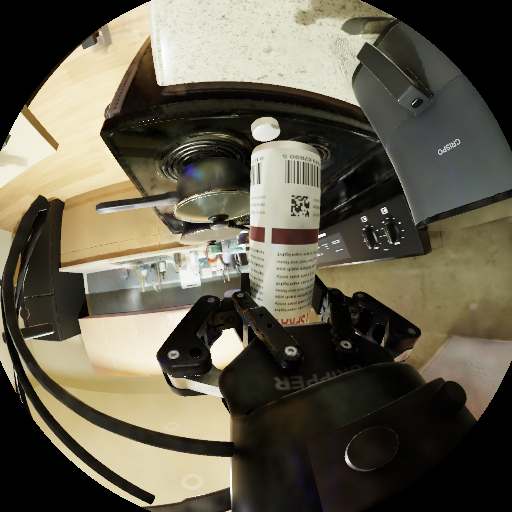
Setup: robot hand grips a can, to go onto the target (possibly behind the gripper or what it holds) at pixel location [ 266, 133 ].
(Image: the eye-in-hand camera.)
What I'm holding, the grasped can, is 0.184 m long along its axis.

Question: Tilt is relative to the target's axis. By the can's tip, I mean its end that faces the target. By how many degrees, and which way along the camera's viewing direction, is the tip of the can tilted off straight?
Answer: 15° toward the camera

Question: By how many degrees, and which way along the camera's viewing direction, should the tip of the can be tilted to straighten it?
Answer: 15° away from the camera

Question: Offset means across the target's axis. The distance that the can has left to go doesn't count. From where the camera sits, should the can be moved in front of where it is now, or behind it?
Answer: behind

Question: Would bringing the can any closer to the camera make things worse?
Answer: Yes

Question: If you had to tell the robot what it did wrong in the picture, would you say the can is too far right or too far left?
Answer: I'd say it's too far right.

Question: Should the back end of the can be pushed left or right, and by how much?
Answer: Right, 14°

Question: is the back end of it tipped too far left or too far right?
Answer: left
